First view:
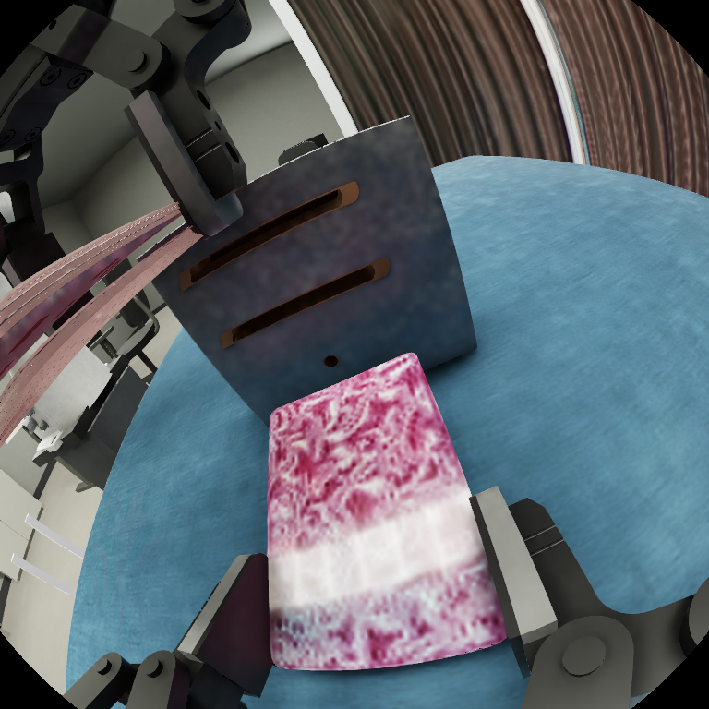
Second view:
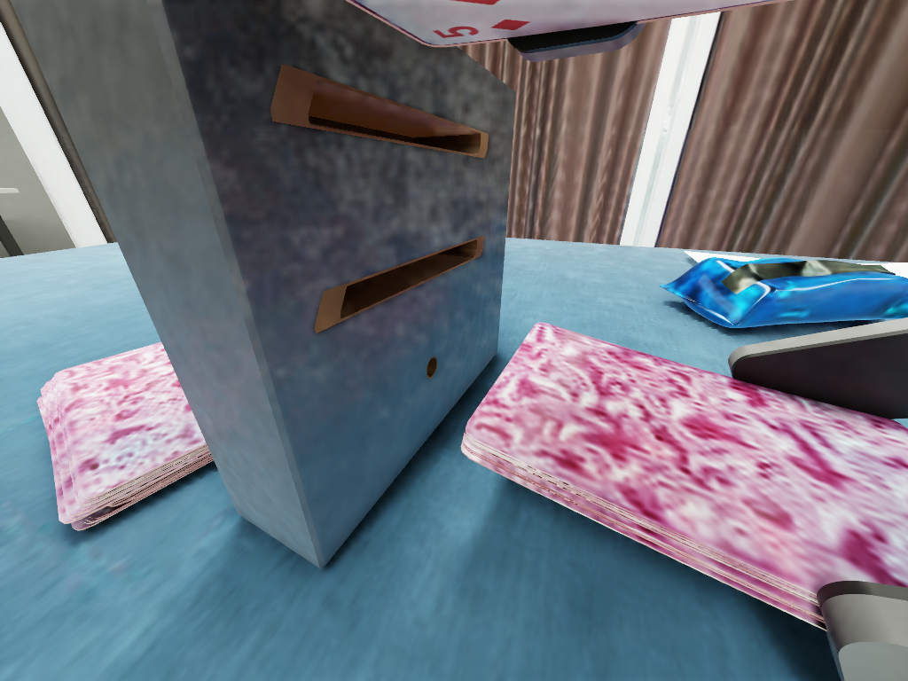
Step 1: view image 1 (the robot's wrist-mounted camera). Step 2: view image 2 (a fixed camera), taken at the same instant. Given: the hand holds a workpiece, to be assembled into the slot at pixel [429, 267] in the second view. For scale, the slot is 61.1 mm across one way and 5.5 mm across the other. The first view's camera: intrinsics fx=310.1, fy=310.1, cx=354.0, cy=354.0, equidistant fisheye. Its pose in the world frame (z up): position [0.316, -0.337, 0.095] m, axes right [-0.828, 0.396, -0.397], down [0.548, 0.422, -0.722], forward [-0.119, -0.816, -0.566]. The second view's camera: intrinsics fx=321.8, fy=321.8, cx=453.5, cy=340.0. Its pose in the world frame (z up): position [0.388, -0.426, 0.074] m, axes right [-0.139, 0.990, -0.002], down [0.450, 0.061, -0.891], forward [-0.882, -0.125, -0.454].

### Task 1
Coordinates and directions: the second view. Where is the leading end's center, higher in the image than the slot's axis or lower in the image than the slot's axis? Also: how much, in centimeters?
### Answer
Lower, 2.16 cm

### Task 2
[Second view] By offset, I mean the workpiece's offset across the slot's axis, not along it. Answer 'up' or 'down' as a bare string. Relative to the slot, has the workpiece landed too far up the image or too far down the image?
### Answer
down

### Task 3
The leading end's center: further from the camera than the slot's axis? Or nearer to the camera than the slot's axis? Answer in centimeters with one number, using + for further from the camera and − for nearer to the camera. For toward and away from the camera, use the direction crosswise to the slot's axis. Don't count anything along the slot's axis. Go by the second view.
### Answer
1.30

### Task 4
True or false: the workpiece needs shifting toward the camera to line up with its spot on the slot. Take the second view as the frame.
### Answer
True

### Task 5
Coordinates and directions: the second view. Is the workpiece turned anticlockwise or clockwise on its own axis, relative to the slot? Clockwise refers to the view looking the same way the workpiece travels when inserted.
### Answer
Anticlockwise

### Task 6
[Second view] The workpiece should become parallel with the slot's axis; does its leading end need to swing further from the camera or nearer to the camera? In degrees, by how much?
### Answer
Further, 1°

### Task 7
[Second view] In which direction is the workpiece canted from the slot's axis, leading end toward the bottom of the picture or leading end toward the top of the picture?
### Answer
Up

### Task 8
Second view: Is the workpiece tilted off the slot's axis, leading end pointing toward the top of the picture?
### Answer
Yes
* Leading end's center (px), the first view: (337, 386)
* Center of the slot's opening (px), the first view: (297, 304)
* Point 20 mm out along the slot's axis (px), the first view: (294, 333)
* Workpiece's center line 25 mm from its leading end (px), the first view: (344, 446)
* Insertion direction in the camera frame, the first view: [-0.11, -0.57, 0.81]
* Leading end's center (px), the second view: (506, 368)
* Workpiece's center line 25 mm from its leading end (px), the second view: (606, 402)
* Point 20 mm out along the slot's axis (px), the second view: (506, 277)
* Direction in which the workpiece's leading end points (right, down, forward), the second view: [-0.88, -0.29, 0.38]
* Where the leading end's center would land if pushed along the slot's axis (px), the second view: (436, 351)
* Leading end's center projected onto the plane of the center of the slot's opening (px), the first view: (333, 351)
